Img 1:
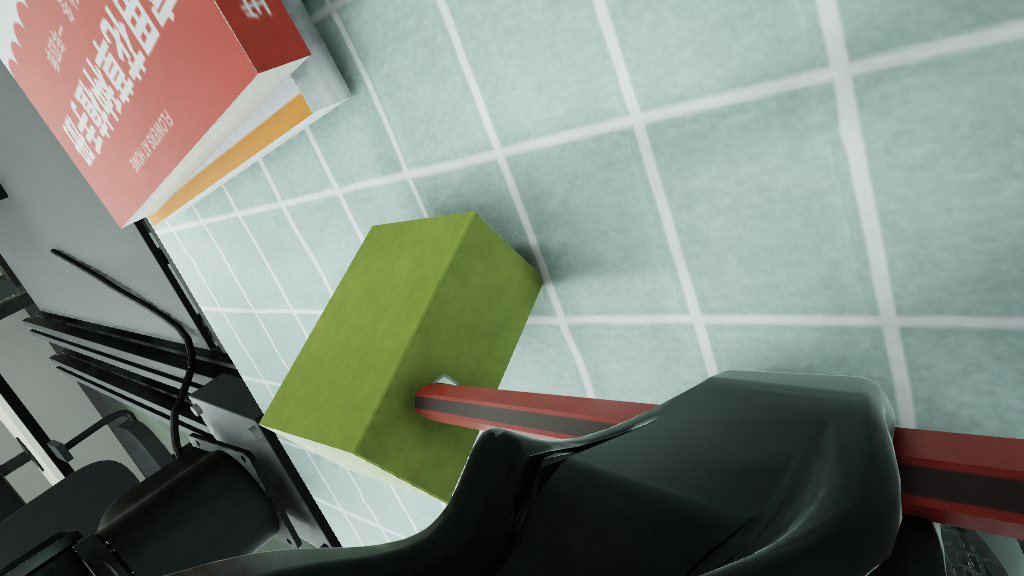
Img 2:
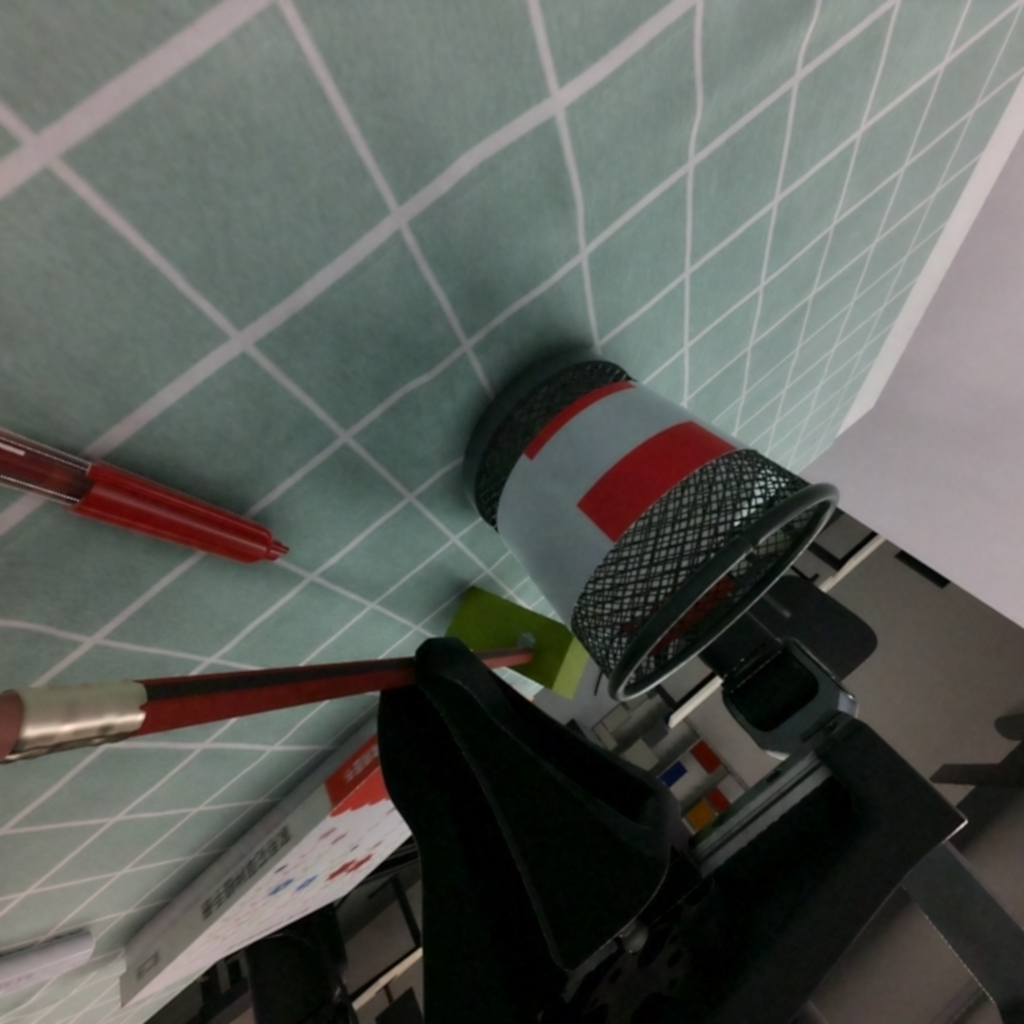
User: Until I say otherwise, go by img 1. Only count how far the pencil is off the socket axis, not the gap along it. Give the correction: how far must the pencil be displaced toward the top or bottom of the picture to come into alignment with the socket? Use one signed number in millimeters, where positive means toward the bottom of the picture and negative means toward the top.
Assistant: -1.8 mm

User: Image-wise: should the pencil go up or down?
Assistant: Up

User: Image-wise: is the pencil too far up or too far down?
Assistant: Too far down

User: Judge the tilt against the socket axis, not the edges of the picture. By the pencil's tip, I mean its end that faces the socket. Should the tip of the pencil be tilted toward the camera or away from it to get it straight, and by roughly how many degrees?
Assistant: Toward the camera, 12.4°

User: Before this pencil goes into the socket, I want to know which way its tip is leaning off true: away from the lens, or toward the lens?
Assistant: Away from the lens

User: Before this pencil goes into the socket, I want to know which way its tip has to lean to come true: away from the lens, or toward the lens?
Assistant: Toward the lens

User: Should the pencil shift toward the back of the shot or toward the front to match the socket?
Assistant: Toward the back

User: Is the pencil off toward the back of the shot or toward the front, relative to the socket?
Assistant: Toward the front
